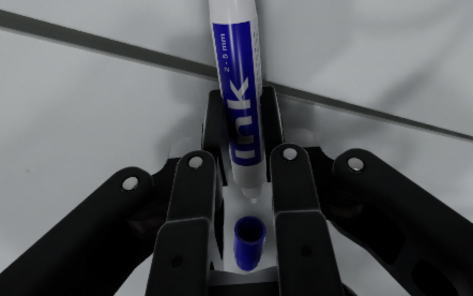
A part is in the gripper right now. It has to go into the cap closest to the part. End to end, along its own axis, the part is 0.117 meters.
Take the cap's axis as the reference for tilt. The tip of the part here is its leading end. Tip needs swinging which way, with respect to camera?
Toward the camera.
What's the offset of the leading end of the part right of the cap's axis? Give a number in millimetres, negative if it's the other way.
0
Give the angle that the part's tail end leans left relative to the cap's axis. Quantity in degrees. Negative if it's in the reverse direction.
9
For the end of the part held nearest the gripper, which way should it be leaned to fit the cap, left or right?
right
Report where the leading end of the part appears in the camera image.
(253, 200)
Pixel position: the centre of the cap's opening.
(250, 229)
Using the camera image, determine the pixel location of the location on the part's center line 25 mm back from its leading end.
(249, 165)
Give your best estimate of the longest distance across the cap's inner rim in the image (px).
26
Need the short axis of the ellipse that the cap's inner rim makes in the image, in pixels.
23
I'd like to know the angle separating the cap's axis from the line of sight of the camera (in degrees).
37
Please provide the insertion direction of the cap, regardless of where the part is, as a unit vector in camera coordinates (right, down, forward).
[-0.08, 0.90, 0.42]
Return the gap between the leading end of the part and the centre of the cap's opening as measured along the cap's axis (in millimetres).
24
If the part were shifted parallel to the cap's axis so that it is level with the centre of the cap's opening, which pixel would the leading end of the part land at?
(250, 230)
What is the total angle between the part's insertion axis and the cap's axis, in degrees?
9
